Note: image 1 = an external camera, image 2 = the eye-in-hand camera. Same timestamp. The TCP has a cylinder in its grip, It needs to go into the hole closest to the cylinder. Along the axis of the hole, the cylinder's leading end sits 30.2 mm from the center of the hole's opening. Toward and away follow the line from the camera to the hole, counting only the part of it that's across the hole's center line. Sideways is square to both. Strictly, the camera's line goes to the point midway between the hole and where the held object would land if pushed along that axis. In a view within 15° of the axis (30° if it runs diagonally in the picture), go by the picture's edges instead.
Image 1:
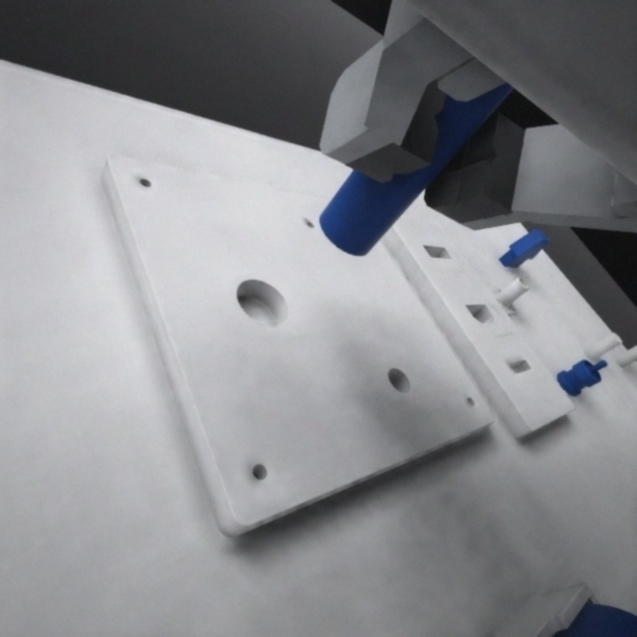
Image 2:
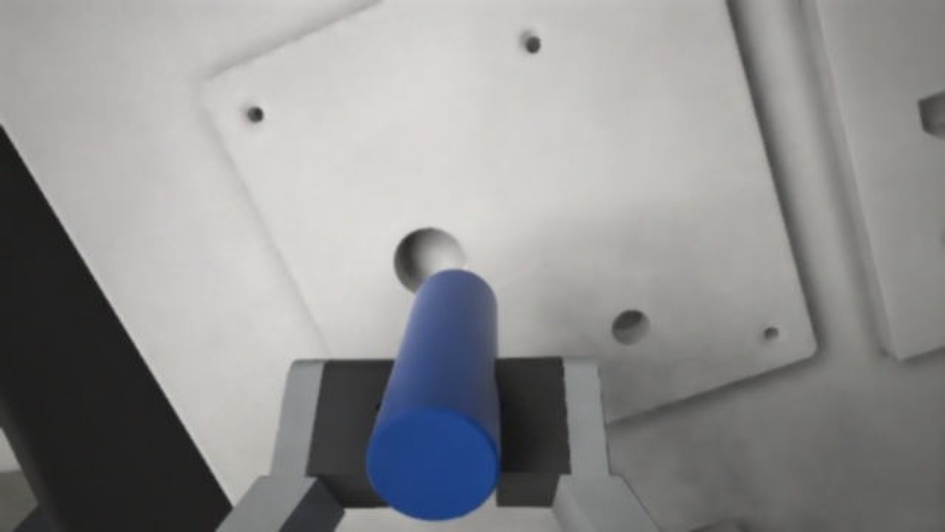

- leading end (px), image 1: (343, 234)
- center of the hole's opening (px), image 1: (264, 302)
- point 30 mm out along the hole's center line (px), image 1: (319, 227)
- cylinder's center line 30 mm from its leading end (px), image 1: (422, 137)
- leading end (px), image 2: (455, 308)
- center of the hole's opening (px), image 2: (430, 263)
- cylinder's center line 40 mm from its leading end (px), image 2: (438, 425)
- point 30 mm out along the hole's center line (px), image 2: (416, 313)
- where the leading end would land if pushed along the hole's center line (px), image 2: (462, 258)
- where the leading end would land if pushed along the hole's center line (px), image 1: (286, 305)

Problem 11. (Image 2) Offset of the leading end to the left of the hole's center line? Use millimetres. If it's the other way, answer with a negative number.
-7.0

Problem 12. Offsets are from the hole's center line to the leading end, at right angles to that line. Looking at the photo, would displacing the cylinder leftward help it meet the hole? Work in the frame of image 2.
Yes

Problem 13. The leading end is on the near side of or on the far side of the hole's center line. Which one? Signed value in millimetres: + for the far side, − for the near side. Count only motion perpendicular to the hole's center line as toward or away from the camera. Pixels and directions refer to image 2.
-2.7

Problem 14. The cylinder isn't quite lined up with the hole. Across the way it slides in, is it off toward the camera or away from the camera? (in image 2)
toward
